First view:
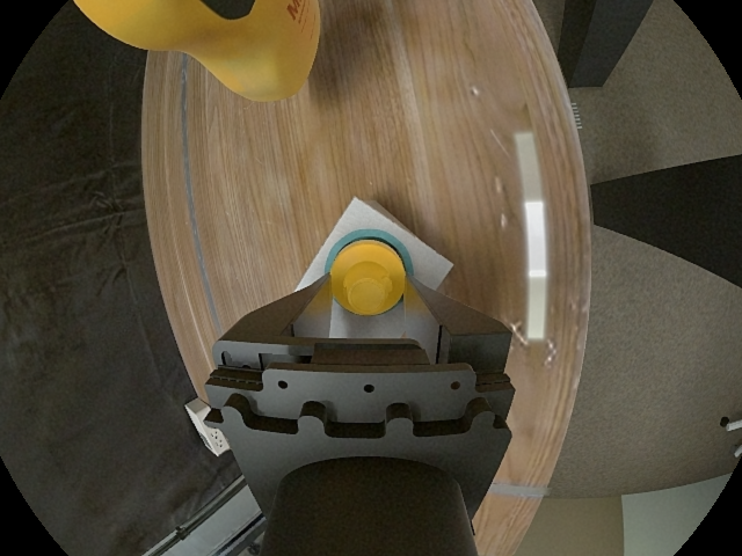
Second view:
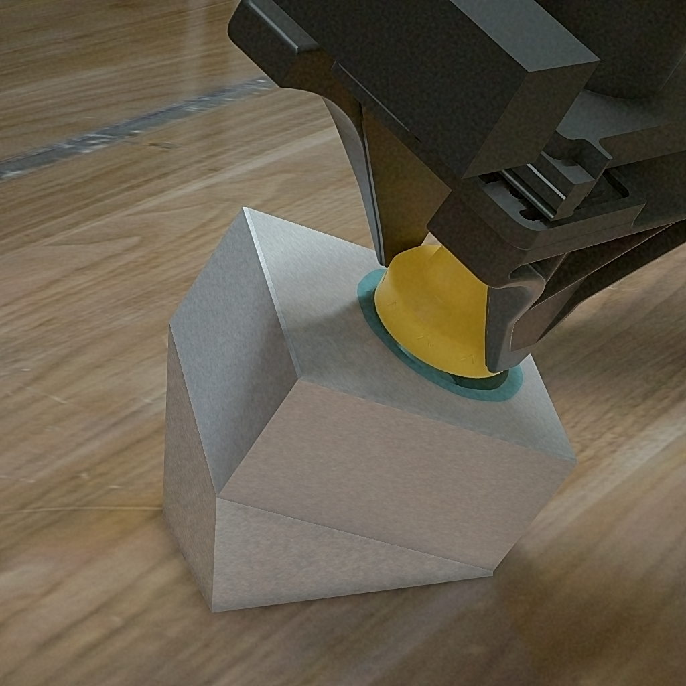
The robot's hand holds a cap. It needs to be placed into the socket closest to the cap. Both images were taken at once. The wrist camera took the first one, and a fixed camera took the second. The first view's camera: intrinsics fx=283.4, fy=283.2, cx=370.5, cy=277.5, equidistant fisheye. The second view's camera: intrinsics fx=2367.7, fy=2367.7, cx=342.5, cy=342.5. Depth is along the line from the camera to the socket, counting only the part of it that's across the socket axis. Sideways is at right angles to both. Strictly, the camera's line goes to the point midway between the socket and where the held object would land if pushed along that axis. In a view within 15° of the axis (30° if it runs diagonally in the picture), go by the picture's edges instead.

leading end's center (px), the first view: (367, 275)
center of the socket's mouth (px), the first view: (369, 273)
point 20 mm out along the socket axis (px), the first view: (369, 280)
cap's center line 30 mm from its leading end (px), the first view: (366, 296)
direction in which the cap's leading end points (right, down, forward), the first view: [0.00, -0.33, 0.94]
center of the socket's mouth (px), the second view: (440, 334)
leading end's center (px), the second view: (444, 323)
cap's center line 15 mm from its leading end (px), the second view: (469, 282)
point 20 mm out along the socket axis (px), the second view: (480, 278)
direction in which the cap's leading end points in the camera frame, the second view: [-0.40, 0.71, 0.58]
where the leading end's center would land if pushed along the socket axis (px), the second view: (438, 332)
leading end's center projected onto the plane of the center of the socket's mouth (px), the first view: (367, 274)
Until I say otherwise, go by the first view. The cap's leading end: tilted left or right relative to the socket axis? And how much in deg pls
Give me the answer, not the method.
right, 1°
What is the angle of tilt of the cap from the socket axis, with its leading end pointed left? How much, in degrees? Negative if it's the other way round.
-1
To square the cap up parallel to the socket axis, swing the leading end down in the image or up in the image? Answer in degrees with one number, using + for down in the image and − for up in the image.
8
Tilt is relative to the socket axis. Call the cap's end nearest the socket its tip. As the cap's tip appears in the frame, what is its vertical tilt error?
Tip tilted up
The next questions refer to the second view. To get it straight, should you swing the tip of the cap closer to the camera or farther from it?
closer
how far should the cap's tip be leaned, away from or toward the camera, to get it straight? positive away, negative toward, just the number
-7°
